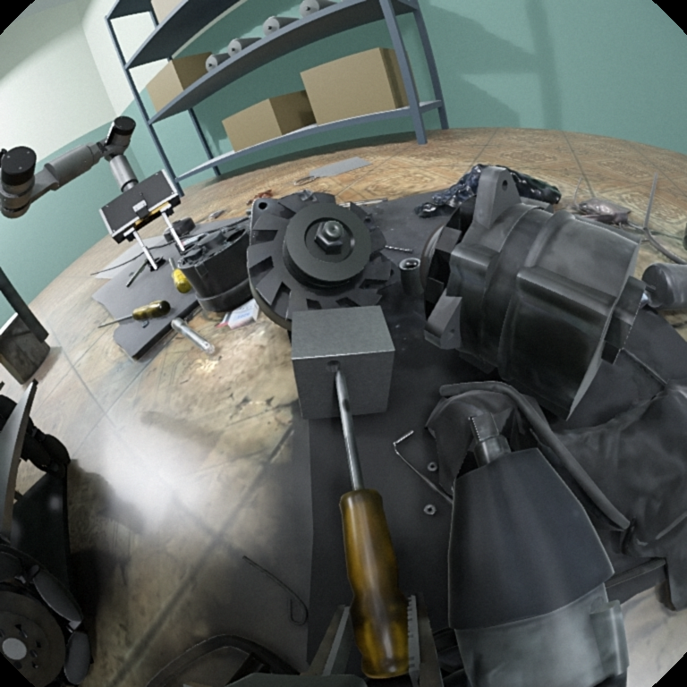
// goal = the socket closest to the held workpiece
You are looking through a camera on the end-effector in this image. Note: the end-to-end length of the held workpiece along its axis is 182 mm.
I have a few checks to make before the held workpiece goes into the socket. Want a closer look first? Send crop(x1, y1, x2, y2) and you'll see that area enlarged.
crop(290, 320, 390, 420)
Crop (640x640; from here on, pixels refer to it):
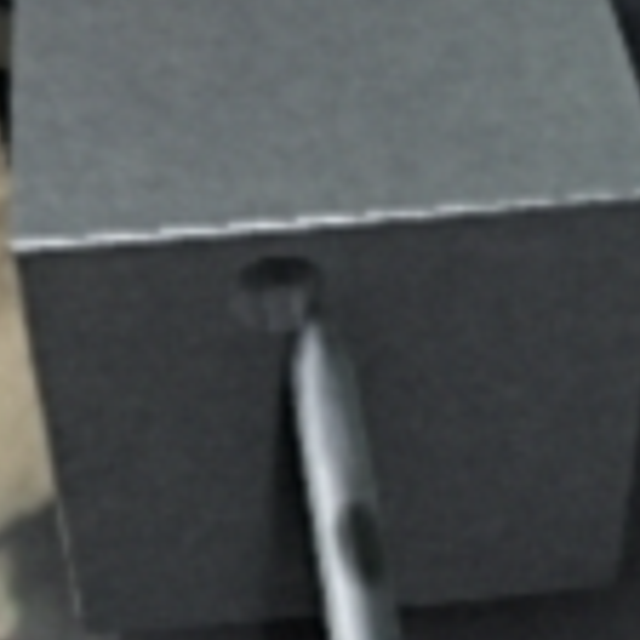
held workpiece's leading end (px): x=311, y=306
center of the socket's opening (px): x=280, y=294
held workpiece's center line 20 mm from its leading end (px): x=337, y=460
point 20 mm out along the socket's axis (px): x=297, y=439
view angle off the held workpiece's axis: 50.0°
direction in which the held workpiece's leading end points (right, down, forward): [-0.13, -0.70, 0.70]
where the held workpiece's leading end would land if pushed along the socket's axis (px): x=309, y=292
